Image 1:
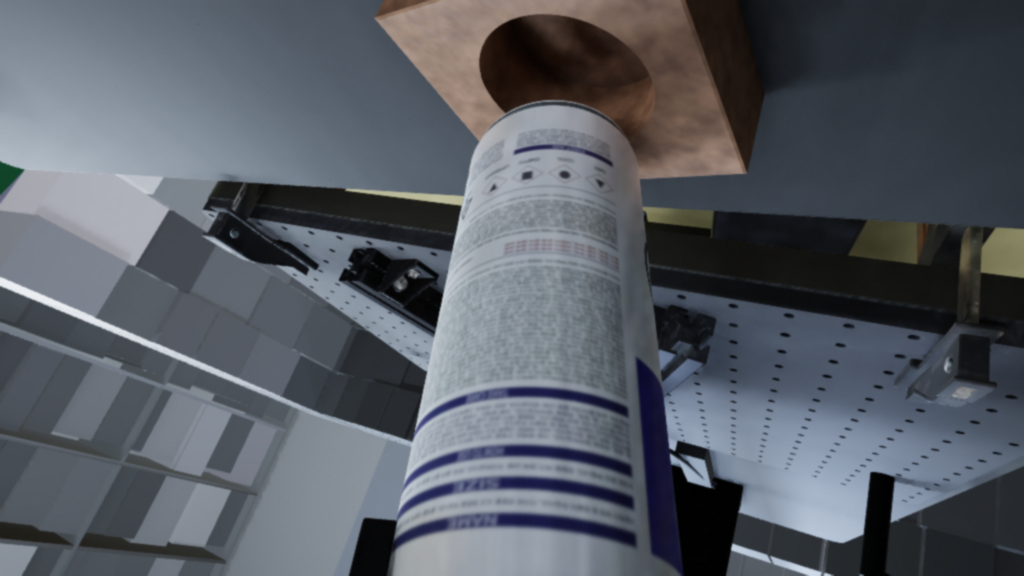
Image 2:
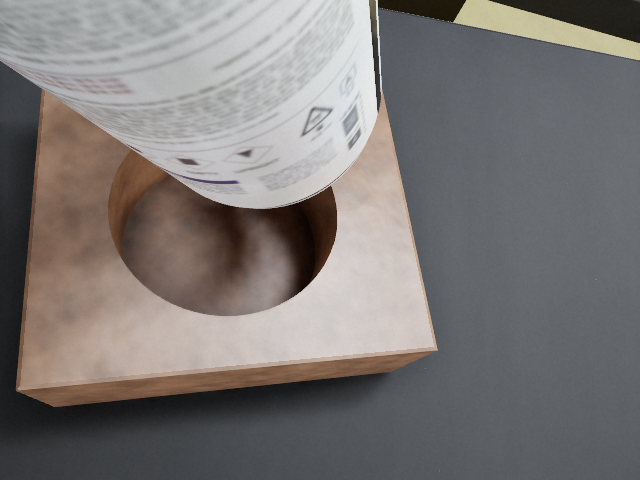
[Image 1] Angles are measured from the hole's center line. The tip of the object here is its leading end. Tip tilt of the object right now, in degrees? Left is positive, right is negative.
+10°
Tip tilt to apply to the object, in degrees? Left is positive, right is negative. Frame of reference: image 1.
-10°
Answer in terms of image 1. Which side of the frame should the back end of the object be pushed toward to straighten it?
Left
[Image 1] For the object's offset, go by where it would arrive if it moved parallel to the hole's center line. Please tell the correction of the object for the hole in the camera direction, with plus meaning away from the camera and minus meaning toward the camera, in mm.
-23 mm
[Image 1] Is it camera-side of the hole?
No.
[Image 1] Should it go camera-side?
Yes.
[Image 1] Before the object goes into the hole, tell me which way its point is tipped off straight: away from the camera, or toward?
Away
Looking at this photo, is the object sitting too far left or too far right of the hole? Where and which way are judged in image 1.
It's sitting too far right.
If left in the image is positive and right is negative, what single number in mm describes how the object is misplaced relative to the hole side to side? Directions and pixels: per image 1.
-6 mm
